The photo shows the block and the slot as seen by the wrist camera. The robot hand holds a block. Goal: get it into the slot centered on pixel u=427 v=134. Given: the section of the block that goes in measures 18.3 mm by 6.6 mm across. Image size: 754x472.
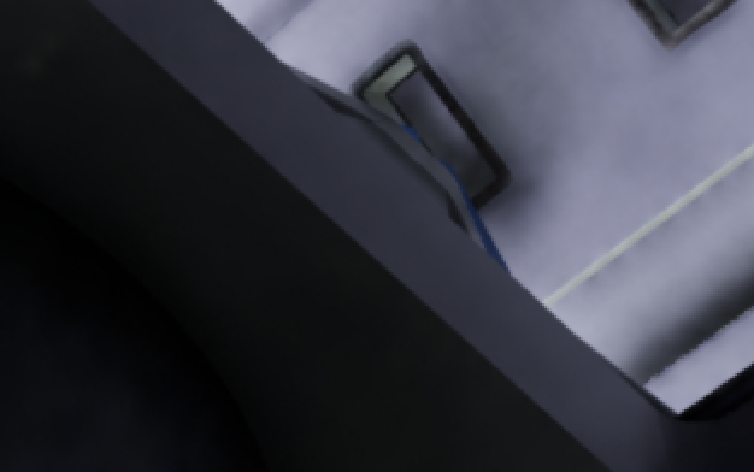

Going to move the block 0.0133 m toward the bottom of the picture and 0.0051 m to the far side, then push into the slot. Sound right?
Not yet. That move goes the wrong way. Swing the block's tail end 16.7 deg toward the bottom of the picture and 10.4 deg to the near side, pivoting on its leading end. Move the block 0.0133 m toward the top of the picture and 0.0051 m to the far side. Then push it straight in.

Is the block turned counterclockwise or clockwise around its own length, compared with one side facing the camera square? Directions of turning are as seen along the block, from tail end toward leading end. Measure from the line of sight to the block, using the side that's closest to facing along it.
Clockwise

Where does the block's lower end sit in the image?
[462, 237]

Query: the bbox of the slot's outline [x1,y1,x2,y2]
[357, 51, 499, 218]

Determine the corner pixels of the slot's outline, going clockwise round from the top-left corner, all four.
[357, 93], [405, 51], [499, 177], [448, 218]

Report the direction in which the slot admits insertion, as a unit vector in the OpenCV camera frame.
[0.44, -0.05, 0.90]

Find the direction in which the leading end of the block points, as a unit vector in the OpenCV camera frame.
[0.60, 0.22, 0.77]

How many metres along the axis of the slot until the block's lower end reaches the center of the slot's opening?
0.0051 m

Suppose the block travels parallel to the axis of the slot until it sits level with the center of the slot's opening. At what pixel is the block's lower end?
[476, 234]
